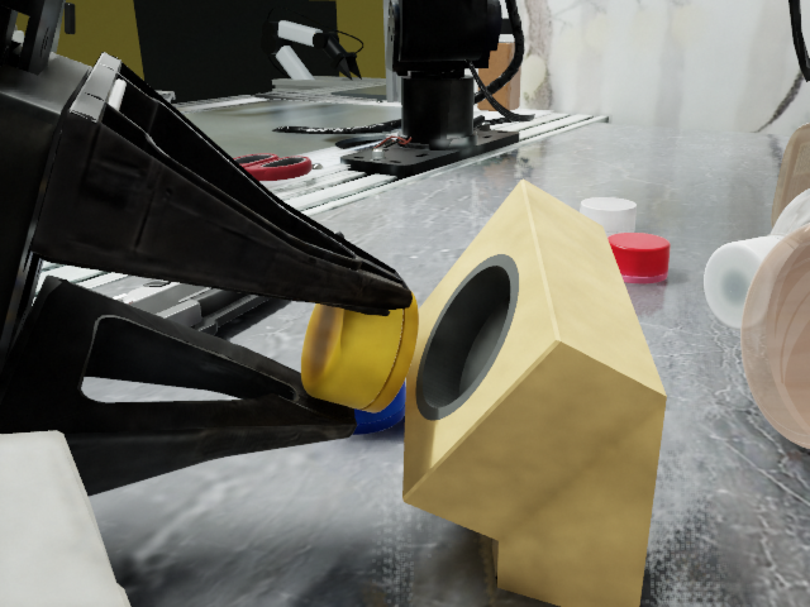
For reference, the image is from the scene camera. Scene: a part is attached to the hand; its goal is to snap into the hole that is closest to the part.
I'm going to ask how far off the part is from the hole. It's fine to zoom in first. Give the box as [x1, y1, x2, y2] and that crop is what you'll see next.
[280, 150, 590, 460]
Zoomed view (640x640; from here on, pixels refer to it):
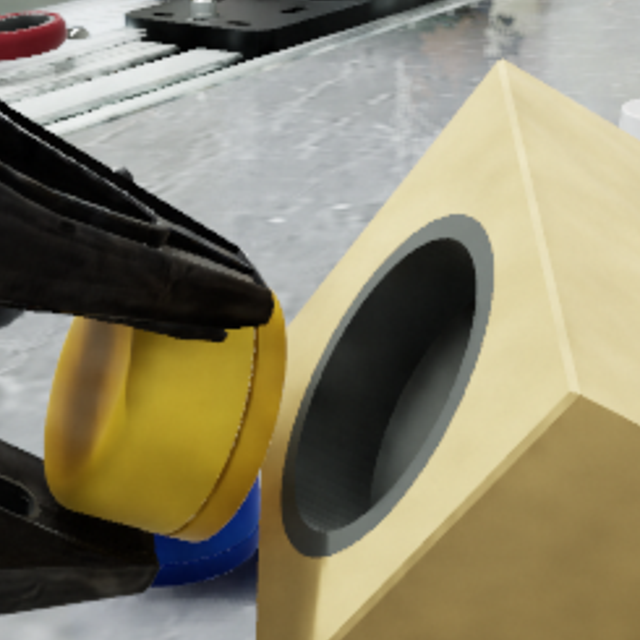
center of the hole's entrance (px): (379, 382)
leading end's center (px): (224, 411)
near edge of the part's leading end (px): (273, 437)
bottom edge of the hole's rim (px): (309, 527)
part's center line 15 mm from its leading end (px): (102, 377)
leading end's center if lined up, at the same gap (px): (315, 349)
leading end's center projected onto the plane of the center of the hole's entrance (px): (283, 439)
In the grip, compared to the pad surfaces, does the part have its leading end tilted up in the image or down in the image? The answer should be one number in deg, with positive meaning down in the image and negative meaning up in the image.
1
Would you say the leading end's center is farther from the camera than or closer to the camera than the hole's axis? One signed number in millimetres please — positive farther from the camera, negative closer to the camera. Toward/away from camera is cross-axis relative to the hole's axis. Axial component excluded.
18.5
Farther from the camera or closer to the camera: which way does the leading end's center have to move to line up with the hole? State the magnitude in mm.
closer, 18.5 mm
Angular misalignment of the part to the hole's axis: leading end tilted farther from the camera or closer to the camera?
farther
